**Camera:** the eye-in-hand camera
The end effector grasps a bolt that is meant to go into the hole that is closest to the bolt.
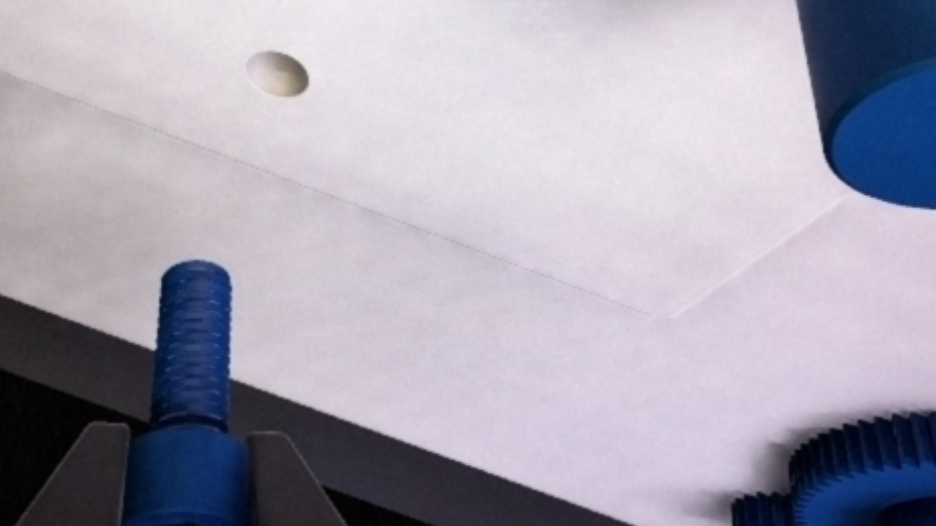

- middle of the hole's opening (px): (276, 75)
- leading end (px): (196, 280)
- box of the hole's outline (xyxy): [246, 52, 307, 97]
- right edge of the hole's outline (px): (306, 86)
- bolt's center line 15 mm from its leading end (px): (190, 403)
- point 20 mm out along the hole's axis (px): (237, 186)
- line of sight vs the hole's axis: 48.1 deg
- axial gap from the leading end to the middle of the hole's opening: 35.4 mm
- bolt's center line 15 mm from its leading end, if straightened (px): (153, 403)
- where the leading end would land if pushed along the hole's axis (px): (273, 66)
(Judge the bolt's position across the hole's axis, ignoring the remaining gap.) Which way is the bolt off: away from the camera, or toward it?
toward
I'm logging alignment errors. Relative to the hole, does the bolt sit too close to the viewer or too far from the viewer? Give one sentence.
It sits too close to the viewer.
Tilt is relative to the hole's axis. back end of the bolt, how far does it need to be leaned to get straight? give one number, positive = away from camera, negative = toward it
+7.3°
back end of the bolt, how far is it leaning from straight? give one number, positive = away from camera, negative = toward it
-7.3°
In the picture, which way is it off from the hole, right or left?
left
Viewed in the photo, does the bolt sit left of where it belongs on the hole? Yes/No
Yes
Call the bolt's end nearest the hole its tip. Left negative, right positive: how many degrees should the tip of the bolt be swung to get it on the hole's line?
14.0°
